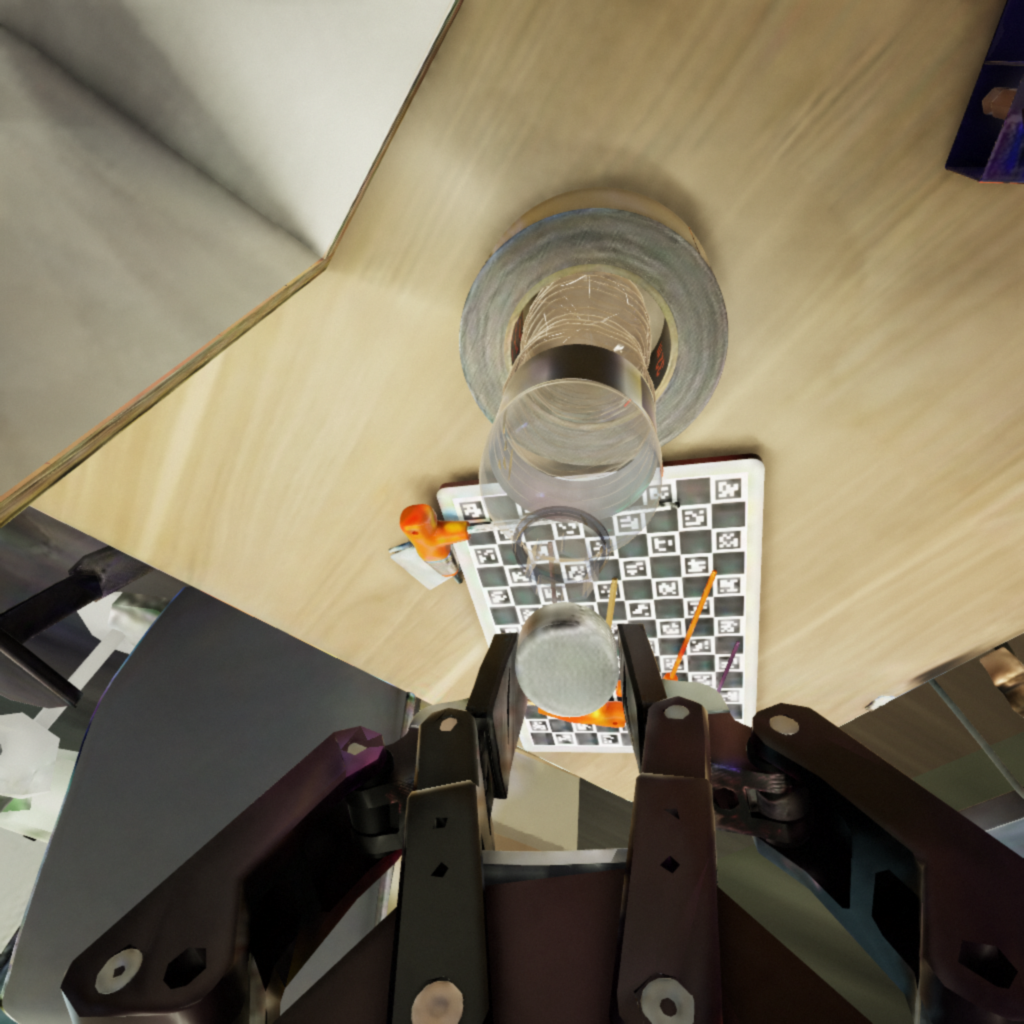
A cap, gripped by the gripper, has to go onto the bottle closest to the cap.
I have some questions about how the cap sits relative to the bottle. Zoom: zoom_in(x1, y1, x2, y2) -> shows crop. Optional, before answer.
zoom_in(450, 490, 710, 750)
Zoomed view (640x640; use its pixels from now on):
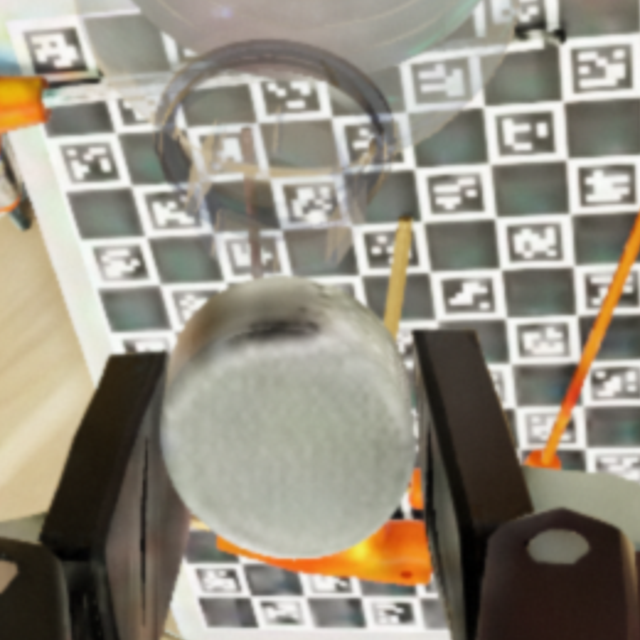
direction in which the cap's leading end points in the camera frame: [0.12, -0.27, 0.96]
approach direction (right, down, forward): [0.13, -0.60, 0.79]
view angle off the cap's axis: 28 degrees
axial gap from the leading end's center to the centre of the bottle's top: 24.2 mm
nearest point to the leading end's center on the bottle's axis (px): [260, 373]
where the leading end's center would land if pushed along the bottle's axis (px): [300, 232]
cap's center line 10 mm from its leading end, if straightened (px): [282, 466]

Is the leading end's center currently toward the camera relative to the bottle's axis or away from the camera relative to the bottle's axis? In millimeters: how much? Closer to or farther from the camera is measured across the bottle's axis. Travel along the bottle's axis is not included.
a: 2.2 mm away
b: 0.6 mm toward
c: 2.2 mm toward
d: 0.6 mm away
a

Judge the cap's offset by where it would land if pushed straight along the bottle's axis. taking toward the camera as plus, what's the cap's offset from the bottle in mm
-2.2 mm

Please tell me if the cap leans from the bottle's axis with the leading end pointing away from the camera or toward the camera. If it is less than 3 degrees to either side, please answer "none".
away
